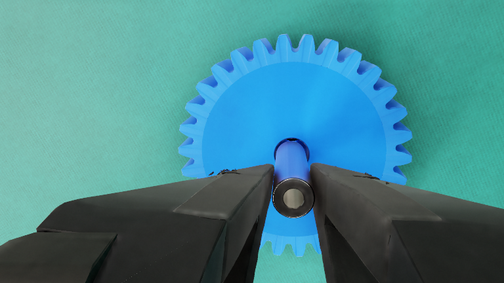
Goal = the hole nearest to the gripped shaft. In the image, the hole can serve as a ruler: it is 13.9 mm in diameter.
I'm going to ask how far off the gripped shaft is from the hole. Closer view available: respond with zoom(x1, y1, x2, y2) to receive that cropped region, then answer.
zoom(250, 120, 350, 220)
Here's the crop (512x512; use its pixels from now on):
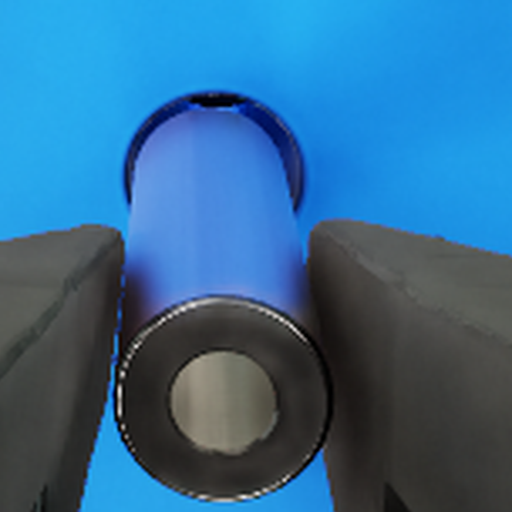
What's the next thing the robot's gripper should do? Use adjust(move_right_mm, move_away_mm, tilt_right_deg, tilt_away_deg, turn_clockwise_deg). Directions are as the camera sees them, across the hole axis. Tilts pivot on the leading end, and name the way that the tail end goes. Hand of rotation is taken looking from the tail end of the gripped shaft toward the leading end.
adjust(0.4, 0.4, -1, 5, 0)
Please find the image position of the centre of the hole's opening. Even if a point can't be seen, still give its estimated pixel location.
[213, 178]
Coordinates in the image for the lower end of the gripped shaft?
[208, 180]
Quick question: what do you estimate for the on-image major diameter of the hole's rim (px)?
172
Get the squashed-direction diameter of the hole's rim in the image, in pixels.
161
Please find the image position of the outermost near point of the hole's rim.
[216, 96]
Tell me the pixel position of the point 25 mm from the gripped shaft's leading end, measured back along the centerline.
[214, 263]
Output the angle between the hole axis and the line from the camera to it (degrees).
17.8
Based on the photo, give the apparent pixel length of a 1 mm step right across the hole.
12.3
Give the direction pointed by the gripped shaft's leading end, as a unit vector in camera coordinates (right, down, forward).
[0.08, -0.19, 0.98]
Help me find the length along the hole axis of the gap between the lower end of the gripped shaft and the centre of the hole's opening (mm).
1.8
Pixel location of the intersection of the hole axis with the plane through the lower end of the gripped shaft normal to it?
[213, 185]
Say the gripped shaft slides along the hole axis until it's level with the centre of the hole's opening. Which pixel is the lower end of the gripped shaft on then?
[209, 173]
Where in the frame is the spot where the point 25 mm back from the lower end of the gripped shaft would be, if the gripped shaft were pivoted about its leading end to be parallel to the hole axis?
[205, 290]
